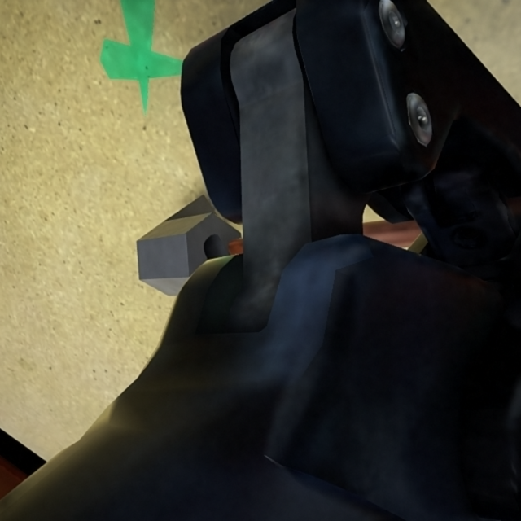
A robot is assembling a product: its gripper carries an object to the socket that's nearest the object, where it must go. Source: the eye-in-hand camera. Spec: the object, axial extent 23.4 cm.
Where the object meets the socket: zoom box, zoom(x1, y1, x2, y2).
zoom(170, 220, 270, 320)
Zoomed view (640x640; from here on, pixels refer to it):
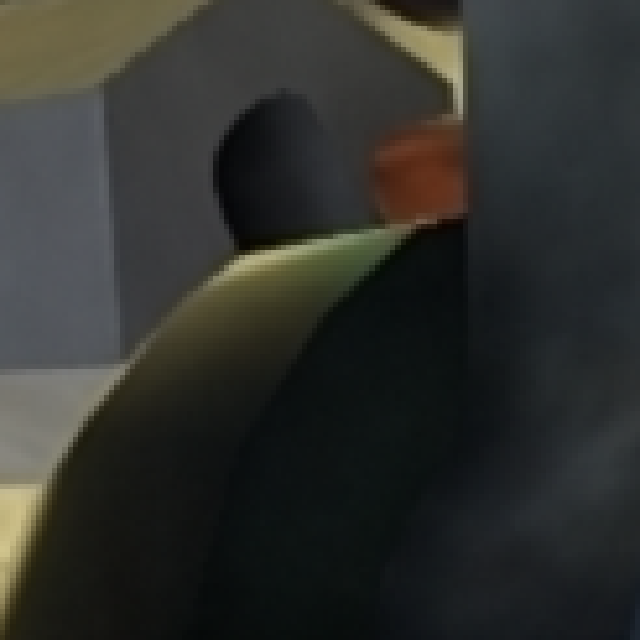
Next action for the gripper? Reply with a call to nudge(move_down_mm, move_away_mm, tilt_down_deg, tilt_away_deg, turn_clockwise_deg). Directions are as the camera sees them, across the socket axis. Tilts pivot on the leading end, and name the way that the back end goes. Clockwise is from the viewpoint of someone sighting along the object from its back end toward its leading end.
nudge(0.1, -7.0, 0, 6, 0)
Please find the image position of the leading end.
(393, 206)
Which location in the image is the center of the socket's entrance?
(295, 217)
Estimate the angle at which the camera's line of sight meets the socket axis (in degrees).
39
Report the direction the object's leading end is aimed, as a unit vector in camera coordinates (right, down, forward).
[-0.62, 0.05, 0.78]
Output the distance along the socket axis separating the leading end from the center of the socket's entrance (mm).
3
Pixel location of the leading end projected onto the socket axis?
(318, 215)
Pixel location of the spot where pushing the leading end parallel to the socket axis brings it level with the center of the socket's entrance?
(369, 208)
